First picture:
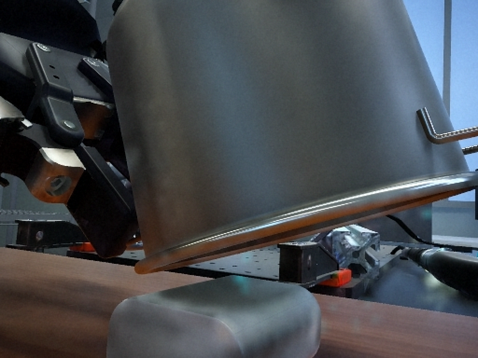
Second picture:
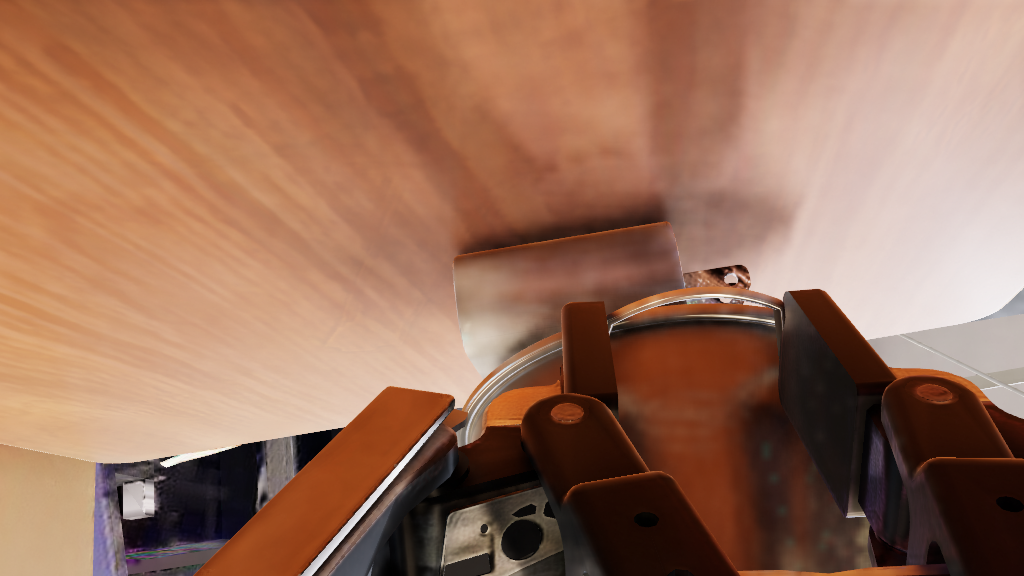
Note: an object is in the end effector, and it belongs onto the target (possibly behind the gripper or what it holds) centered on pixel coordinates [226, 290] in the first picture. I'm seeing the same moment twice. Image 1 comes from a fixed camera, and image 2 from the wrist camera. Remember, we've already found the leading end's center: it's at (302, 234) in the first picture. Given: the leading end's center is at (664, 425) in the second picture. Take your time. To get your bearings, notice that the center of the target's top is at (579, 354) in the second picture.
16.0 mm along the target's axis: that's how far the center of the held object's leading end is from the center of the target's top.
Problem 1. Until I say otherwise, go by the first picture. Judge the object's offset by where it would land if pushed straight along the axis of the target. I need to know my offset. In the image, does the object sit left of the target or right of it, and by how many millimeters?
Right of it, 20.8 mm
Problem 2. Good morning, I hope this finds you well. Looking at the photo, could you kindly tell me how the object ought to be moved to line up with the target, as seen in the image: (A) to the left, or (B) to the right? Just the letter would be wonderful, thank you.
A
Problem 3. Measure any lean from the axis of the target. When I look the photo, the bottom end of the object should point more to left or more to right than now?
left
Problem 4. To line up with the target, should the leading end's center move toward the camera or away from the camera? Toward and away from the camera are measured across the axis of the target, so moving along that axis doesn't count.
Toward
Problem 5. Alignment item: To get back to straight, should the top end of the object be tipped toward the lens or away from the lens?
The top end should be tipped 6° toward the lens.
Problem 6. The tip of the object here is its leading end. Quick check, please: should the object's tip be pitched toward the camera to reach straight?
No
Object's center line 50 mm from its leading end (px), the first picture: (259, 81)
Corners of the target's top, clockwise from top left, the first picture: (120, 295), (226, 273), (309, 286), (225, 319)
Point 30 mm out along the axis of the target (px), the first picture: (232, 181)
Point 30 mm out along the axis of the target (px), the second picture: (600, 490)
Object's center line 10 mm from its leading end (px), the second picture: (671, 465)
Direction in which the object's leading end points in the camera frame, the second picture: [-0.04, -0.80, 0.60]
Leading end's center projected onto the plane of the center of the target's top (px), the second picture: (652, 358)
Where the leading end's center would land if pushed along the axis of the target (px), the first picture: (300, 289)
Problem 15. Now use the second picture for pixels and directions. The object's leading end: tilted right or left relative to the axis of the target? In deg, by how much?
Right, 2°
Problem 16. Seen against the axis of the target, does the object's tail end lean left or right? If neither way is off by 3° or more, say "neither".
neither
